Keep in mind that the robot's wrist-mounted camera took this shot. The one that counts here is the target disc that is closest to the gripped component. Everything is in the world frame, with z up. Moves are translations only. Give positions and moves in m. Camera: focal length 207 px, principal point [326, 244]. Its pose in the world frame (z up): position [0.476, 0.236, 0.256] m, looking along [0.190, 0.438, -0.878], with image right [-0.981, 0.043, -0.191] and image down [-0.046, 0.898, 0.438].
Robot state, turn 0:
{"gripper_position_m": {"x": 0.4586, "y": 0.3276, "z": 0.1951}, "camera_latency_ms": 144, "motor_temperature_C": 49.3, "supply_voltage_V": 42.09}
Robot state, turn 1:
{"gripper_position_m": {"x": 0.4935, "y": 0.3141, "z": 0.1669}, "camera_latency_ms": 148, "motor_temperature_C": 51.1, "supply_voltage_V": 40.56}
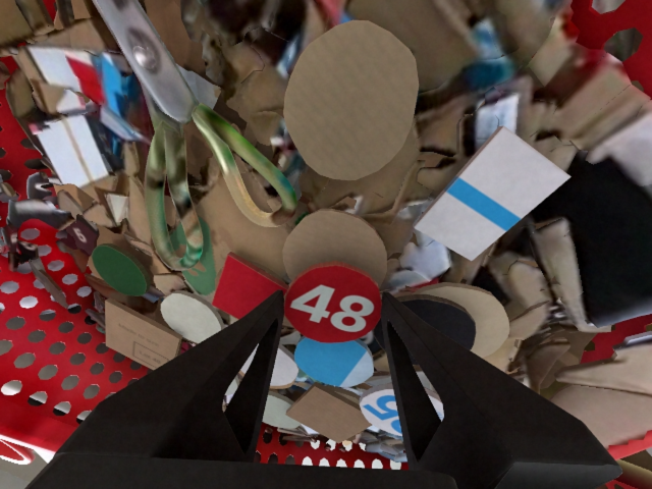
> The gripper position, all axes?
{"x": 0.4935, "y": 0.3141, "z": 0.1669}
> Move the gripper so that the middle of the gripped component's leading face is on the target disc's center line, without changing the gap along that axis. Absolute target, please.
{"x": 0.4931, "y": 0.2918, "z": 0.1669}
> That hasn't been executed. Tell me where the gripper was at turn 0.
{"x": 0.4586, "y": 0.3276, "z": 0.1951}
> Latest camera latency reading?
148 ms
